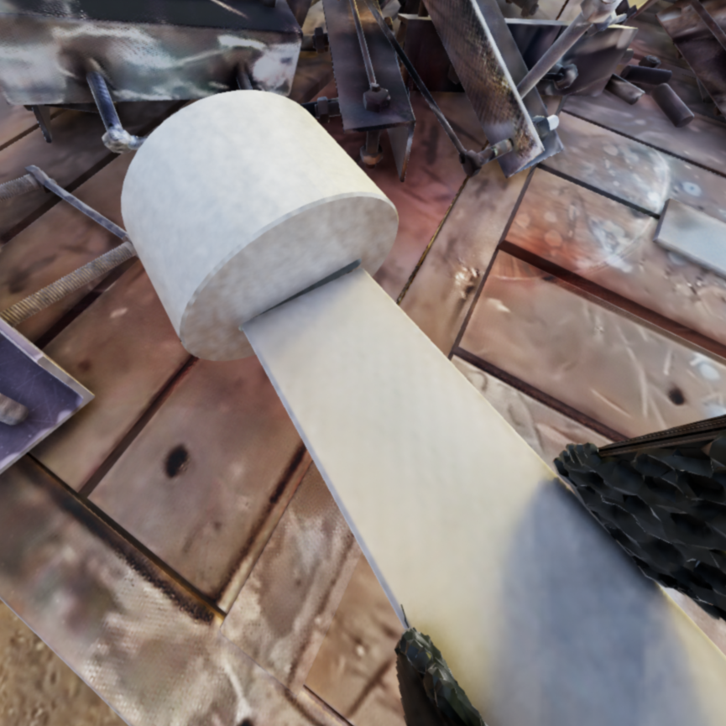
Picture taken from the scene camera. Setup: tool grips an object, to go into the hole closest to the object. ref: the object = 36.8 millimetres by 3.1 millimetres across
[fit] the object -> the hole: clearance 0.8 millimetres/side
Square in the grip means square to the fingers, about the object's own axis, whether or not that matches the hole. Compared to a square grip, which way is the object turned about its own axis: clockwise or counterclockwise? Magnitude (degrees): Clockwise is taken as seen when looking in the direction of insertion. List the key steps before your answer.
Across its leading end, its midline runs from (242,326) to (361,269)
Square in the fingers, that would run from (241,325) to (361,270)
So it's rolled about 1° counterclockwise
Final answer: 1° counterclockwise
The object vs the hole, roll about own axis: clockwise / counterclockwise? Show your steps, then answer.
Across its leading end, its midline runs from (242,326) to (361,269)
Matched to the hole, that would run from (243,329) to (362,265)
So it's rolled about 5° clockwise
Final answer: clockwise
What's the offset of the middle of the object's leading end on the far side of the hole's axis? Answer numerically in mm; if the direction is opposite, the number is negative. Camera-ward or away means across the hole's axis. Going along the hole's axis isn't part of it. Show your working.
Leading end at (306,295), hole at (303,293)
Gap along the axis ≈ 1.2 mm
Pushed straight in, it lands at (303,292)
Its miss has a component of 1.0 px closer to the camera
Scale that way ≈ 1.48 px/mm
Offset = 1.0 / 1.48 = 0.7 mm
Final answer: -0.7
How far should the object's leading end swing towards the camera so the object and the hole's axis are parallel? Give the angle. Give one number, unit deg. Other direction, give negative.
11
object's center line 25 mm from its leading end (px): (361,370)
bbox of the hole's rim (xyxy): [237, 256, 362, 332]
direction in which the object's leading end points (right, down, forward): [-0.54, -0.69, 0.48]
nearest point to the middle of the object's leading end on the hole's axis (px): (306,296)
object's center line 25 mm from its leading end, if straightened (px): (361,374)
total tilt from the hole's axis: 11°
